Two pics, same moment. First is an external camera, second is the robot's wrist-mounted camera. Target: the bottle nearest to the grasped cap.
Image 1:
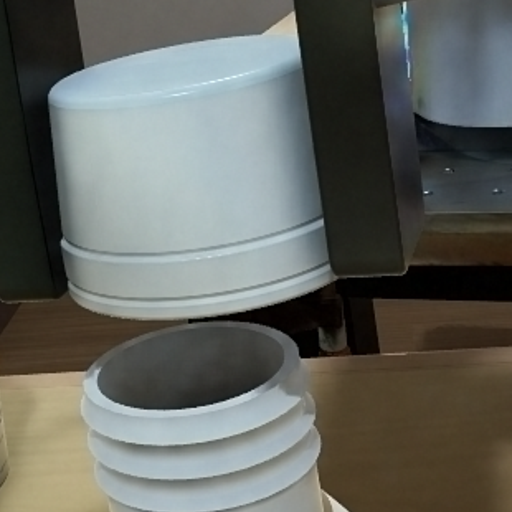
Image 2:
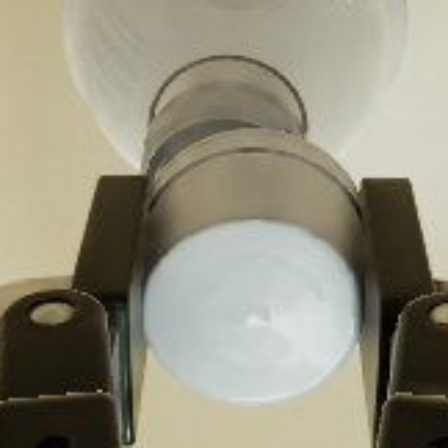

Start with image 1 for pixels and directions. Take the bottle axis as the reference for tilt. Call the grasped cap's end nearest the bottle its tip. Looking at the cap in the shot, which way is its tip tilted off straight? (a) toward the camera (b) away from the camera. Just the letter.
a
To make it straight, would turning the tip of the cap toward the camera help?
No
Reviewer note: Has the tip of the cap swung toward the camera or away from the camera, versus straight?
The tip has swung 3° toward the camera.
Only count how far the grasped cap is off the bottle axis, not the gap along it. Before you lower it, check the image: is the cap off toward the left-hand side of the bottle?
No
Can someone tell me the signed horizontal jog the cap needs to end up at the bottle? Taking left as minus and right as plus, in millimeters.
-5 mm
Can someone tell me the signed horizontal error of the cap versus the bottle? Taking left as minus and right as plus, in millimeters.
+5 mm
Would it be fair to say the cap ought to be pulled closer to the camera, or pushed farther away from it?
pushed
